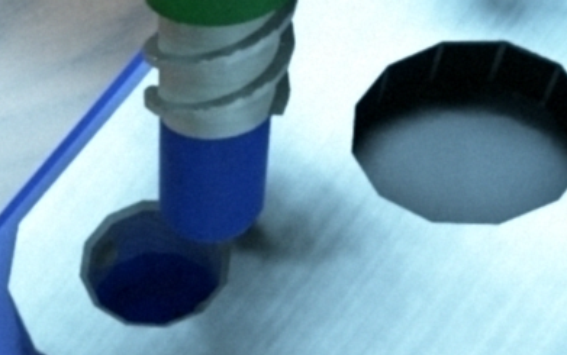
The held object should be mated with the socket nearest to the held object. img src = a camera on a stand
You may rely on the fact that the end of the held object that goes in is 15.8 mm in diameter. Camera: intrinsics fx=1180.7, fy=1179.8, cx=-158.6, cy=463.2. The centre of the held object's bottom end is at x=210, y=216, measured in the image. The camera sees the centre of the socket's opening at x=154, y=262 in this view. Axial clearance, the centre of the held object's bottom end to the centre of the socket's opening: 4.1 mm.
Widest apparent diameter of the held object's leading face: 94 px
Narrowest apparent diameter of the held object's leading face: 58 px
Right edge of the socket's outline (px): x=227, y=259
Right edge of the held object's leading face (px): x=257, y=214
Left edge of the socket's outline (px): x=82, y=264
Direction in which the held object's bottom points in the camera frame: [0.20, 0.63, 0.75]
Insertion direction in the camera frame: [0.26, 0.35, 0.90]
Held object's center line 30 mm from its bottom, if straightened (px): x=216, y=97
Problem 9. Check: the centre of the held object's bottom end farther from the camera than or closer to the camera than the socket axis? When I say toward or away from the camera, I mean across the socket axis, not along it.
Farther
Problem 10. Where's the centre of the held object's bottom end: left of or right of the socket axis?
Right
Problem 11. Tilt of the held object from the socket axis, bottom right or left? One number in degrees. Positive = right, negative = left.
-1
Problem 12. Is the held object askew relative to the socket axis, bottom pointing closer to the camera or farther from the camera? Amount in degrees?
Closer, 19°
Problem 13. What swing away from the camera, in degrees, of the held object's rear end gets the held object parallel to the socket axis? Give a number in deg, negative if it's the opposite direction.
-19
